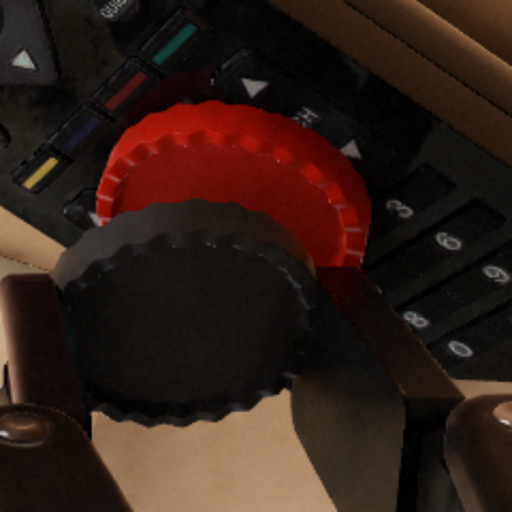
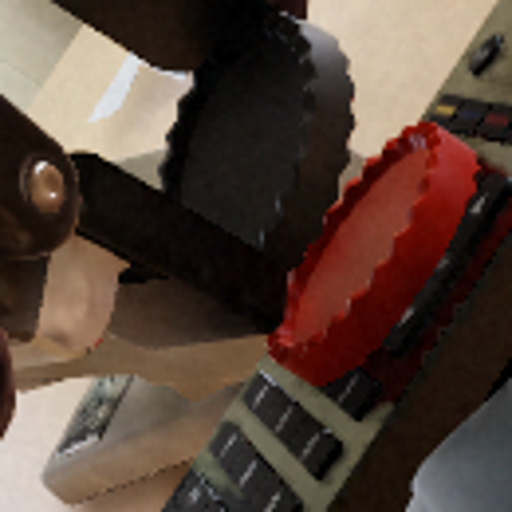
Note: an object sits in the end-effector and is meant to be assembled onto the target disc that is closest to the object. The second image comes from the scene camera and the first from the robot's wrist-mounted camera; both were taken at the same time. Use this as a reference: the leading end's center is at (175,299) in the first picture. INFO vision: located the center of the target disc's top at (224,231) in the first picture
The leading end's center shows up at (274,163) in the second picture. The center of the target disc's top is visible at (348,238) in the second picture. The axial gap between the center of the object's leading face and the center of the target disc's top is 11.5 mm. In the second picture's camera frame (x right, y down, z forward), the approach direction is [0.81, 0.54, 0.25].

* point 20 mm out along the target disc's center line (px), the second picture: (205,142)
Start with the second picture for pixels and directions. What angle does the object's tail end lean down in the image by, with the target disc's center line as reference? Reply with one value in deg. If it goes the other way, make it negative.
13
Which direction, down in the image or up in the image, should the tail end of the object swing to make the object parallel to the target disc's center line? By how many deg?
13 degrees up
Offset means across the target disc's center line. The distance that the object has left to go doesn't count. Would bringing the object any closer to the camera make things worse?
No
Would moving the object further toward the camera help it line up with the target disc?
Yes
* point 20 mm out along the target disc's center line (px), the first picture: (188,356)
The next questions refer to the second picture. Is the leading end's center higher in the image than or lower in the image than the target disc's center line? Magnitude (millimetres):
2 mm higher
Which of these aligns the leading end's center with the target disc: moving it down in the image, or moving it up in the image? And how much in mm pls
2 mm down
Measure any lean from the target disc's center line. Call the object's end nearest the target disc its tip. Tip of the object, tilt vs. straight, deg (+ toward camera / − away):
-18°
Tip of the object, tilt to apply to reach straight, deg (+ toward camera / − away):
18°
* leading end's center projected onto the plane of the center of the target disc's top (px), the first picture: (195,231)
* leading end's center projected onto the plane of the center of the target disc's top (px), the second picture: (354,217)
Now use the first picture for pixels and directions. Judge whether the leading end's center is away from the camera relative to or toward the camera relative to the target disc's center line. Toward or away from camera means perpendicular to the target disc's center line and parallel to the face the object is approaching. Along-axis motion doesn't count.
away
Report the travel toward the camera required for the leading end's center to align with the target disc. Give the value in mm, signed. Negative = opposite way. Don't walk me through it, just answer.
1
